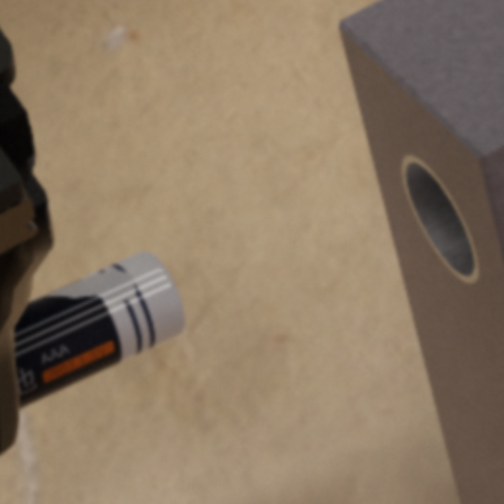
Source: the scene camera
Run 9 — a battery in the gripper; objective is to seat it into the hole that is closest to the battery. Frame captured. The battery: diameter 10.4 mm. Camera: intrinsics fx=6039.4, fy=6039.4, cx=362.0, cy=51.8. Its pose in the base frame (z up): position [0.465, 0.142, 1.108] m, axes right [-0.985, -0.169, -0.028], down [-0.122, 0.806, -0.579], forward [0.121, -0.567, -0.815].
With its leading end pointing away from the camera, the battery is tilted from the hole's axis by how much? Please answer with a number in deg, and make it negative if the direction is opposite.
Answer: 4
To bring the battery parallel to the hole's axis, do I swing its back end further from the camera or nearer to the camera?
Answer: further
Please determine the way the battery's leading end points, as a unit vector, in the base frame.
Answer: [-0.75, -0.65, -0.09]
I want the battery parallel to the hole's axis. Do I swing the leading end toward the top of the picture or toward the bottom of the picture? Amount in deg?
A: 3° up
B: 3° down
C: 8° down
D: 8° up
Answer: A
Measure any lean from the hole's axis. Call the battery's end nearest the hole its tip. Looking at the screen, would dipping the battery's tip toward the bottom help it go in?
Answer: No
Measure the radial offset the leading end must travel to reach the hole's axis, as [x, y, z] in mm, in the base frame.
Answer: [-4.2, 4.7, -4.0]
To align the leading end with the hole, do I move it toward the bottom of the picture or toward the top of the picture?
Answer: down
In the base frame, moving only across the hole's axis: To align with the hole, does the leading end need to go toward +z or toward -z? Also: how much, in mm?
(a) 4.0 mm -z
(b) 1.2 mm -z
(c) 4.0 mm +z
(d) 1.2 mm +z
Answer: a
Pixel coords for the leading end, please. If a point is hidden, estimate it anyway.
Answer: [165, 291]
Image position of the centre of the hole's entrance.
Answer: [439, 219]
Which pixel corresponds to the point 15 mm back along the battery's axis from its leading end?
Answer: [49, 344]
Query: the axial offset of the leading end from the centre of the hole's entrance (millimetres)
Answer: 32.4 mm
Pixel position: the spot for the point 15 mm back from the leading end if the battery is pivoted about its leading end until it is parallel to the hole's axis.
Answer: [50, 352]
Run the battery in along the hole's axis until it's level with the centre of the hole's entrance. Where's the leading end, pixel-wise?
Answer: [409, 161]
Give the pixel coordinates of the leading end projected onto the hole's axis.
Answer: [196, 350]
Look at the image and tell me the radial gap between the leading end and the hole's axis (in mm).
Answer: 7.5 mm
